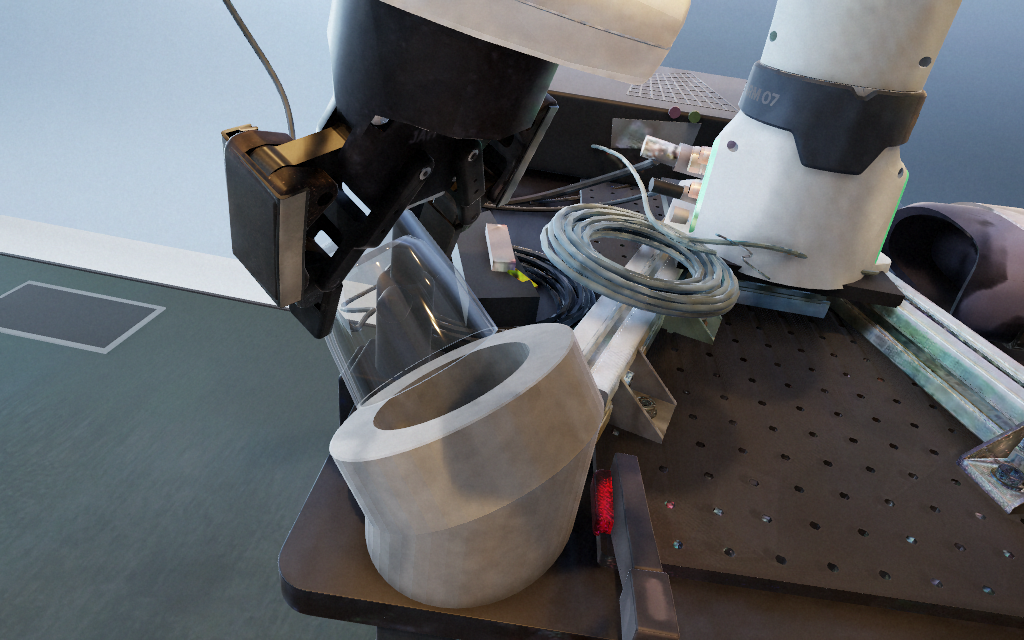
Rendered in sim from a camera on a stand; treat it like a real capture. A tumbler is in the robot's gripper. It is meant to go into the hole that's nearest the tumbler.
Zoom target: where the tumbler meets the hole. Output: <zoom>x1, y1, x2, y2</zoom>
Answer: <zoom>260, 190, 580, 510</zoom>
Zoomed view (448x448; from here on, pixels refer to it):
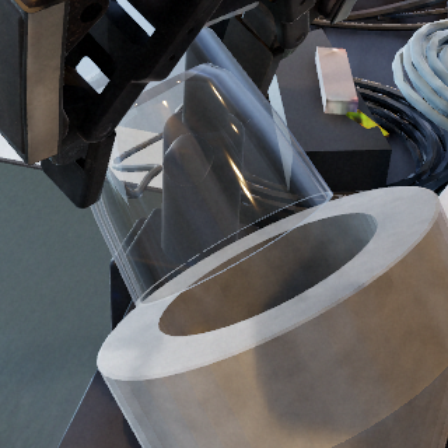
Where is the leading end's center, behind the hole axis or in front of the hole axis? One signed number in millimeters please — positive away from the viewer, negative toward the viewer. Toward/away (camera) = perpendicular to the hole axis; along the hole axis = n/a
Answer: 12
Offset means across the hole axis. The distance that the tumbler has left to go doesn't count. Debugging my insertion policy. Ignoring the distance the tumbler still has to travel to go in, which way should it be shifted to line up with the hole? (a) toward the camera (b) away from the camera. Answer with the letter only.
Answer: a
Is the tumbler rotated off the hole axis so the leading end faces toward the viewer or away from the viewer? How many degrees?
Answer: toward, 6°
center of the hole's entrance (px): (268, 269)
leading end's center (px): (235, 246)
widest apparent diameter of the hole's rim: 242 px
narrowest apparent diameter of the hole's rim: 65 px
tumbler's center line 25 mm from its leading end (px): (199, 183)
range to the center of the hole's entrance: 29.2 cm
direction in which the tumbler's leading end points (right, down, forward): [0.48, 0.87, 0.12]
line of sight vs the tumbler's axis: 83°
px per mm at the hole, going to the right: 3.0
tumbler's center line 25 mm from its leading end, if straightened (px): (203, 182)
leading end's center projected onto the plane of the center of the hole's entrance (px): (247, 270)
